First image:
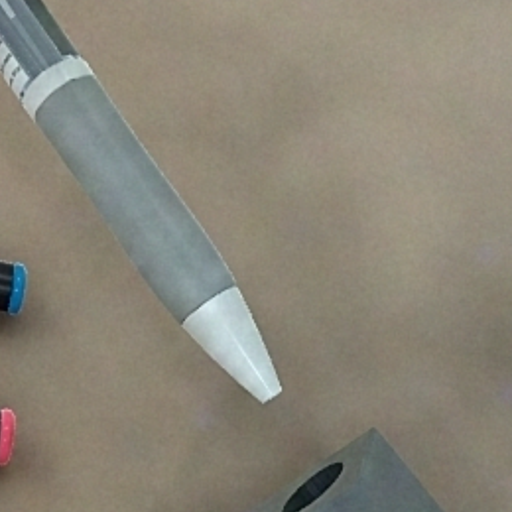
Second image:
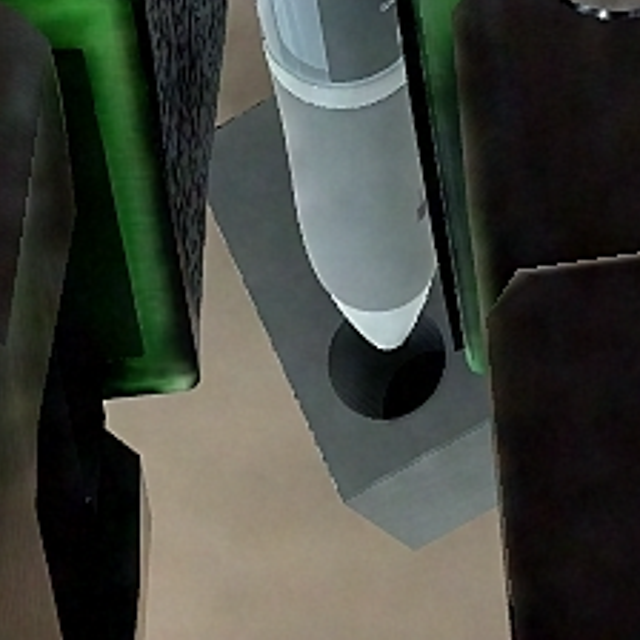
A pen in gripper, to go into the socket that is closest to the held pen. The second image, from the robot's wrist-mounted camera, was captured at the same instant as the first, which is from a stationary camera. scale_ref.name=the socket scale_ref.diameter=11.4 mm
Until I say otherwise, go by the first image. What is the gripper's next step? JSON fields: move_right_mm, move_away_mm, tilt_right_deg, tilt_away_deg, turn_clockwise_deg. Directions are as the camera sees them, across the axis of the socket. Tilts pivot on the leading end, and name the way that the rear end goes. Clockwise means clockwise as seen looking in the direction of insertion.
{"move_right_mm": -4.1, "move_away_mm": -1.5, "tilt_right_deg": -5, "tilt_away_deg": -14, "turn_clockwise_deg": 0}
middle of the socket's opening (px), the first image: (312, 488)
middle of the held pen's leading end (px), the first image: (272, 397)
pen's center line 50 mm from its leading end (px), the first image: (67, 103)
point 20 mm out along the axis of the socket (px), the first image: (222, 383)
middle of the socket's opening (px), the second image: (386, 358)
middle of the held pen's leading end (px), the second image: (387, 332)
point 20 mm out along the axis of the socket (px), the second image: (319, 297)
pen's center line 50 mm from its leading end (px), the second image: (344, 40)
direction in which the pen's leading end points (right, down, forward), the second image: [0.11, 0.54, 0.84]
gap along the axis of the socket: 13.6 mm
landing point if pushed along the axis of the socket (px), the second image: (429, 372)
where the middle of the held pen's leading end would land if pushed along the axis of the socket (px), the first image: (332, 468)
